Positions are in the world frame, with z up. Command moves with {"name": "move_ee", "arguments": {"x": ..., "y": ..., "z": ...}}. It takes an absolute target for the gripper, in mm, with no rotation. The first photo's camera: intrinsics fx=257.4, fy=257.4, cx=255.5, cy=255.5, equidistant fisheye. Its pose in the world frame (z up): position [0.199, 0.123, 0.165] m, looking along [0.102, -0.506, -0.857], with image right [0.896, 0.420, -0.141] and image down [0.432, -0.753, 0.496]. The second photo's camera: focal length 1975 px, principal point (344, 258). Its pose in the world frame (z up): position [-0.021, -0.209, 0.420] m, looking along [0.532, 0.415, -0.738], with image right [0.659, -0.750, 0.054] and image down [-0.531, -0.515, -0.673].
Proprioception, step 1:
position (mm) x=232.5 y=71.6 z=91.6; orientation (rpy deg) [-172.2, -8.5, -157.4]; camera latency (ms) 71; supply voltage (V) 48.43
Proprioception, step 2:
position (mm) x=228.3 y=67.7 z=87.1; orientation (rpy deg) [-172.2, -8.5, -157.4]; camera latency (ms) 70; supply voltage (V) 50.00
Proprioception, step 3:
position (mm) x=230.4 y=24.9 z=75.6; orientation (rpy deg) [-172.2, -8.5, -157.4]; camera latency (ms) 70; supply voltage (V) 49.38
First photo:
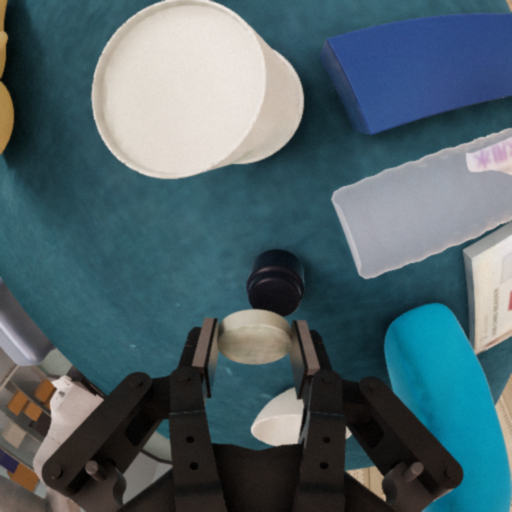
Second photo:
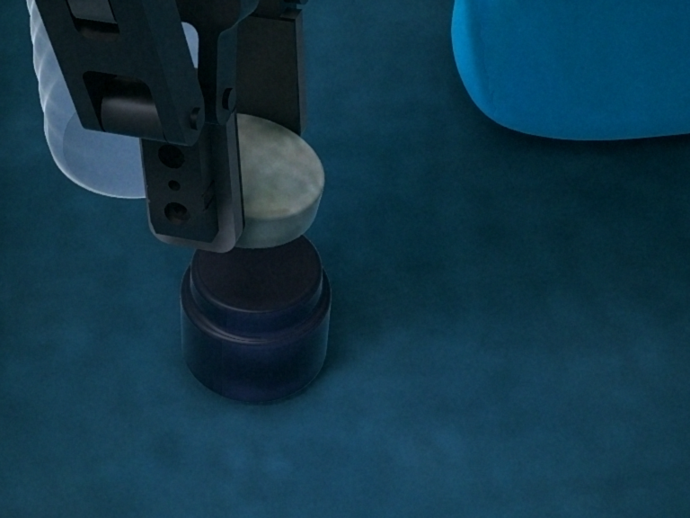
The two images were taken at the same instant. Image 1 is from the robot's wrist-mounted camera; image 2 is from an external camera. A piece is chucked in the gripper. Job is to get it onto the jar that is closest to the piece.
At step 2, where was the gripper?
x=228.3 y=67.7 z=87.1

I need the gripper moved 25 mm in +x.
{"name": "move_ee", "arguments": {"x": 255.4, "y": 24.9, "z": 75.6}}

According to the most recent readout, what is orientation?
[-172.2, -8.5, -157.4]

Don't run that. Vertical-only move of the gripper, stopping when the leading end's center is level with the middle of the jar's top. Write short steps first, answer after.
Now at x=230.4 y=24.9 z=75.6
Move by x=0.0 y=0.0 z=-32.6
x: 230.4 + 0.0 = 230.4
y: 24.9 + 0.0 = 24.9
z: 75.6 - 32.6 = 43.0
Answer: {"name": "move_ee", "arguments": {"x": 230.4, "y": 24.9, "z": 43.0}}
